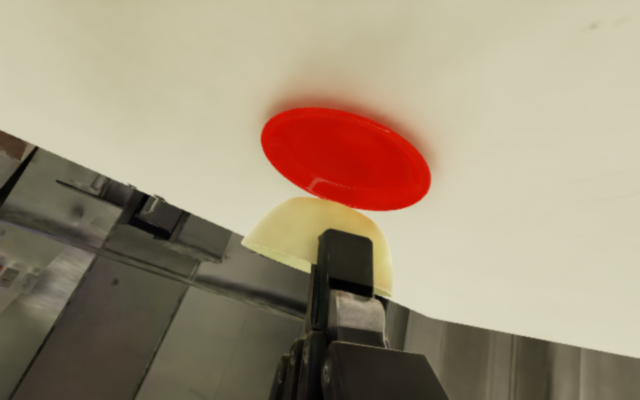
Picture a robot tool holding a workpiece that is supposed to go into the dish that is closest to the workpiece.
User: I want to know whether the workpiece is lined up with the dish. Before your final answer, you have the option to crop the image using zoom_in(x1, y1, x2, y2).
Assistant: zoom_in(140, 0, 490, 350)
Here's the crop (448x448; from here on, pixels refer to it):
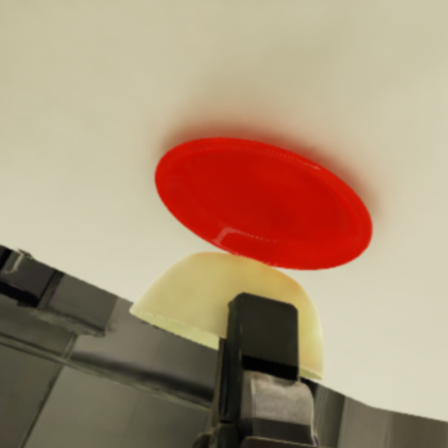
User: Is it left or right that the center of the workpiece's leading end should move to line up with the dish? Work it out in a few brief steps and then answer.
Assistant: Leading end at (251, 269), dish at (256, 217)
Gap along the axis ≈ 22.8 mm
Pushed straight in, it lands at (265, 224)
Its miss has a component of 11.2 px right
Scale that way ≈ 2.23 px/mm
Offset = 11.2 / 2.23 = 5.0 mm
Answer: Left
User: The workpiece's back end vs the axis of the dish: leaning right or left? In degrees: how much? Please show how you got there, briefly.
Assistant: Leading end at (251, 269)
10 mm back along its center line: (243, 290)
If it were straight, that would be at (244, 290)
The difference has a component of 0.2 px left
At about 2.37 px/mm, that's 0.2 / 2.37 = 0.1 mm
Its back end leans asin(0.1 / 10) = 1° that way, so its leading end points right
Answer: 1° left
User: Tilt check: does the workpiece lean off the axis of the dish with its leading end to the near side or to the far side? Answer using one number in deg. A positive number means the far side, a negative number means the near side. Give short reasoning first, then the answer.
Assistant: If it were straight, the workpiece would be seen about 69° from end-on
It's seen about 74° from end-on
Its back end leans 74 - 69 = 5° to the far side, so its leading end points to the near side
Answer: -5
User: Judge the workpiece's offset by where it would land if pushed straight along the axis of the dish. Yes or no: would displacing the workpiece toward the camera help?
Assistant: Yes
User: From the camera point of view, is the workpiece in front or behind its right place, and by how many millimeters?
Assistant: Behind, 3.6 mm
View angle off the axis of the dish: 62°
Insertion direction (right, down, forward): [0.31, -0.88, 0.37]
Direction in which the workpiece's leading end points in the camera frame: [0.32, -0.90, 0.28]
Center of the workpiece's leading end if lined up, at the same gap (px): (240, 262)
